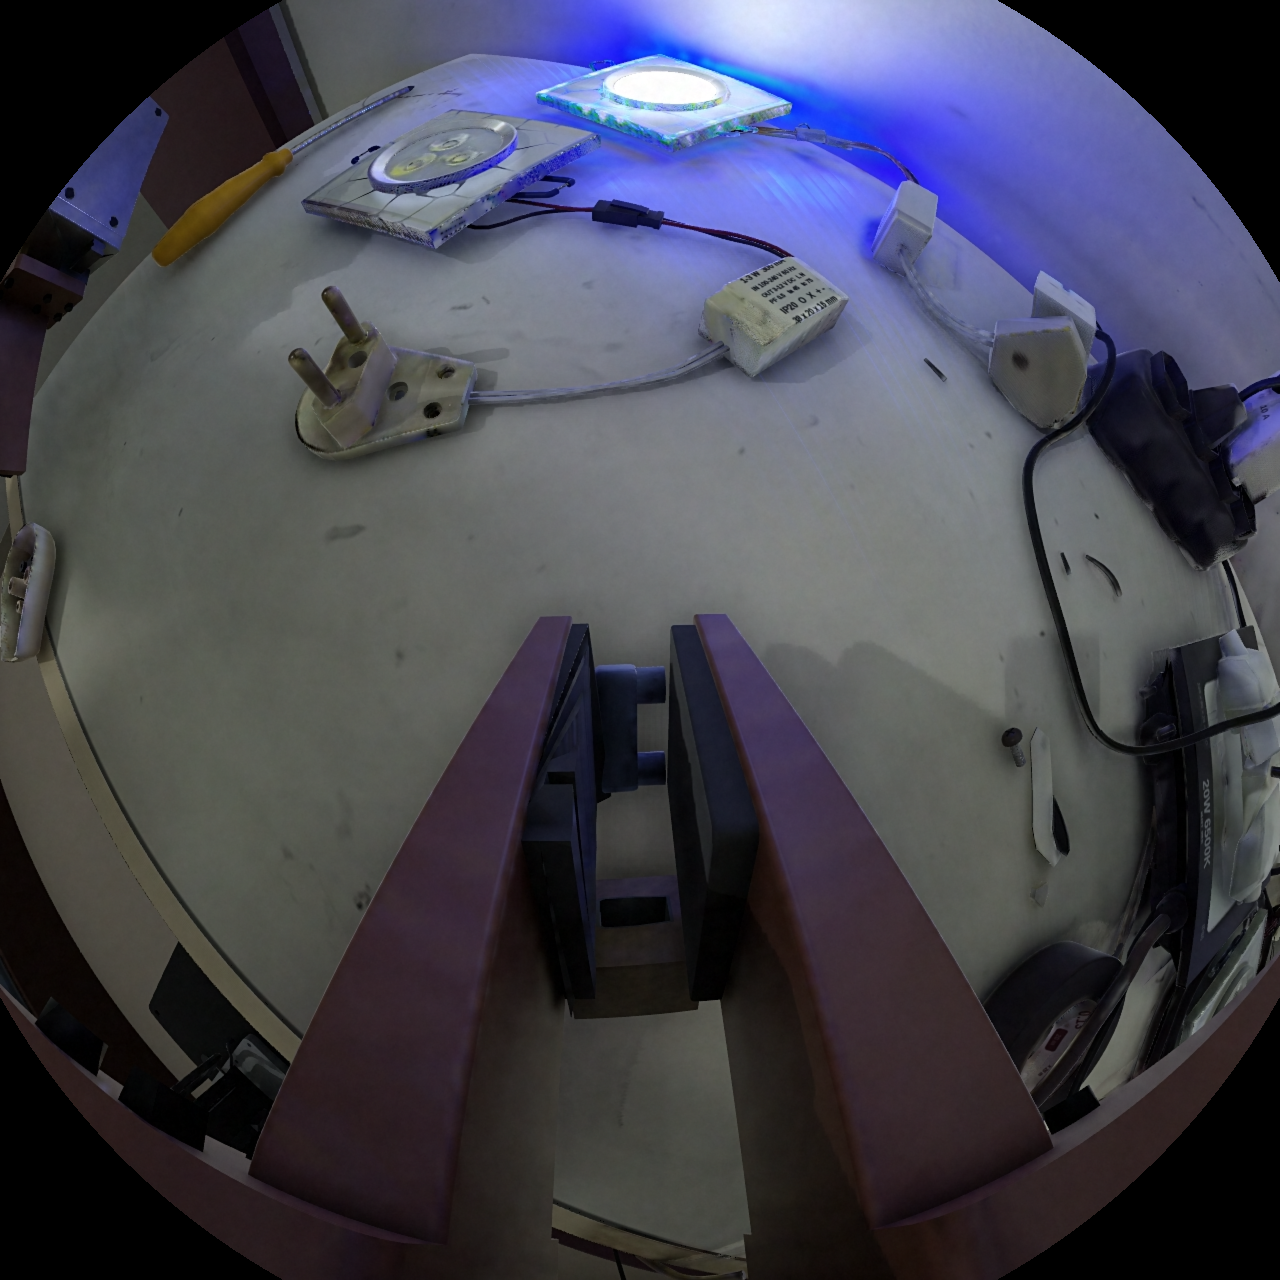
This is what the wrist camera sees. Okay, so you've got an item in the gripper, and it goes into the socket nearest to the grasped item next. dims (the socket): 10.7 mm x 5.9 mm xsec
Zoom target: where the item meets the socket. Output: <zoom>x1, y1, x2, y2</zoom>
<zoom>450, 620, 830, 1000</zoom>
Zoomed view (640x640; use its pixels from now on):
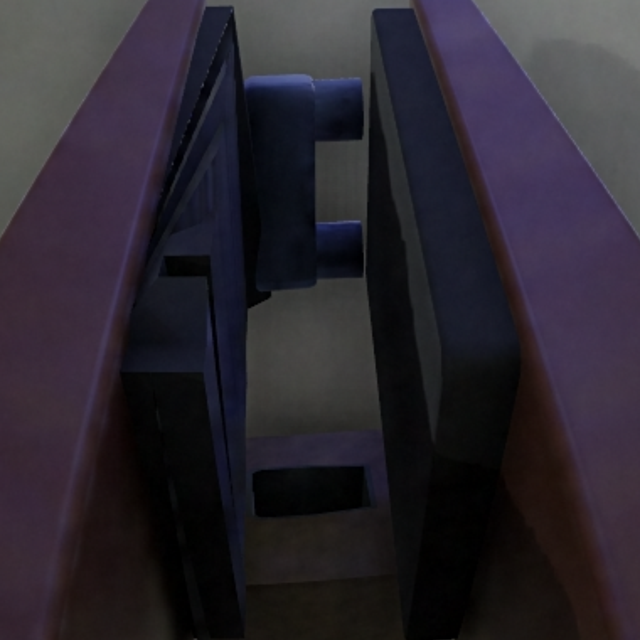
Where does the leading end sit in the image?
[306, 282]
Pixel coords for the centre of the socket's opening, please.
[309, 490]
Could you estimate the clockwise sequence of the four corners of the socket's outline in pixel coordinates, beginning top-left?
[249, 470], [363, 463], [373, 509], [252, 518]
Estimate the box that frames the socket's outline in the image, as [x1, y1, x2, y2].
[249, 463, 373, 518]
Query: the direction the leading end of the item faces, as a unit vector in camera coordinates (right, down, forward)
[0.02, 0.98, 0.20]
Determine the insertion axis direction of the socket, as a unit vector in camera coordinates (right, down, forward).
[0.00, 0.95, 0.32]
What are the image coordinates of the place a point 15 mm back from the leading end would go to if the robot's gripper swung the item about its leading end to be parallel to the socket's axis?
[305, 125]
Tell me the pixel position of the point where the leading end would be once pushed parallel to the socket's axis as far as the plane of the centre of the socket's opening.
[306, 428]
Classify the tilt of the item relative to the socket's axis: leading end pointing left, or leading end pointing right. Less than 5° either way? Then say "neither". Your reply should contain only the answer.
neither
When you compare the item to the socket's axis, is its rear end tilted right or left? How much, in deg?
left, 1°
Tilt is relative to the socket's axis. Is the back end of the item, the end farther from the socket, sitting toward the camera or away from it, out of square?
Away from it
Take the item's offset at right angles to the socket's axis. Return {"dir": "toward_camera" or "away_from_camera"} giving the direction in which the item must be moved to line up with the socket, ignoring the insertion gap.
{"dir": "toward_camera"}
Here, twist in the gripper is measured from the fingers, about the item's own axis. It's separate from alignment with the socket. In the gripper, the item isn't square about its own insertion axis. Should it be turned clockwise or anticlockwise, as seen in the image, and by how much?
clockwise, 3°
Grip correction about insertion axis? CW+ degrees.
+3°
